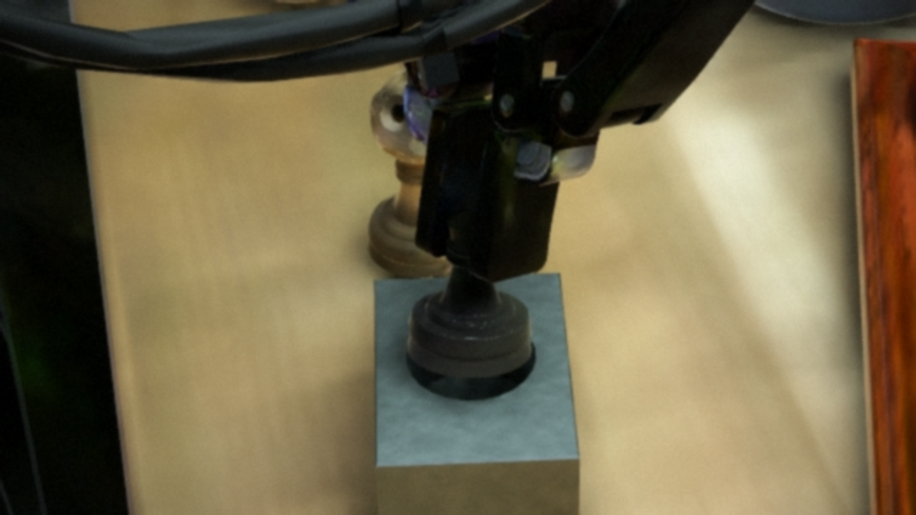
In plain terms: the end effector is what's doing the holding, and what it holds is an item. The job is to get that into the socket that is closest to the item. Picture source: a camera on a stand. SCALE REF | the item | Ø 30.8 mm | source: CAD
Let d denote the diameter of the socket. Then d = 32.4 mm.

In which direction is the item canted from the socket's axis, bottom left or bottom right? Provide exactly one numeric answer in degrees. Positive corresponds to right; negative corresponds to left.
-2

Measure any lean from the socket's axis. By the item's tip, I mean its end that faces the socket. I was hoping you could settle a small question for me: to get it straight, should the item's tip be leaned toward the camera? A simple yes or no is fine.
No

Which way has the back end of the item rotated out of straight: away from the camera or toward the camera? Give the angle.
Away from the camera, 14°

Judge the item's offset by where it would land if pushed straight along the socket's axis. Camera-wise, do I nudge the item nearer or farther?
farther
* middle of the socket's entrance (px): [471, 355]
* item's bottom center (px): [469, 348]
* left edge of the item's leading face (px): [406, 347]
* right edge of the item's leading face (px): [531, 349]
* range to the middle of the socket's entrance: 55.2 cm
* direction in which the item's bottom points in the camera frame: [-0.02, 0.90, 0.43]
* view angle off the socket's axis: 48°
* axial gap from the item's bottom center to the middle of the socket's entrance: 4.0 mm
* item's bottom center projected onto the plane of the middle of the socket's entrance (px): [469, 360]
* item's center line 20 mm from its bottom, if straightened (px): [467, 287]
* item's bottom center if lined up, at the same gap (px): [470, 344]
